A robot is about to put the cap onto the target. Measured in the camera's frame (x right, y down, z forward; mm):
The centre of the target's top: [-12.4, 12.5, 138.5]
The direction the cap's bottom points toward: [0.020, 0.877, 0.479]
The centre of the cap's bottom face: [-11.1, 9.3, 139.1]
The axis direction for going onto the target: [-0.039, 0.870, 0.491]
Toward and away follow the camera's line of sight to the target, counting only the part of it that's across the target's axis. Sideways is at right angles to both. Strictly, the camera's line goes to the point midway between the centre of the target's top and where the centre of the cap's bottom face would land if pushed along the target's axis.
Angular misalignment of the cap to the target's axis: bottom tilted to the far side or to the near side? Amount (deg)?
1° to the near side

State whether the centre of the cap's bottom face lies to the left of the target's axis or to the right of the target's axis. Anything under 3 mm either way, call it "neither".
neither

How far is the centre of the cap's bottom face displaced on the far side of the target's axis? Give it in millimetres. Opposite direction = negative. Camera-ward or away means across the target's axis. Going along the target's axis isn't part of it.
+2.1

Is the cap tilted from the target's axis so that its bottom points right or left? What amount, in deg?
3° right
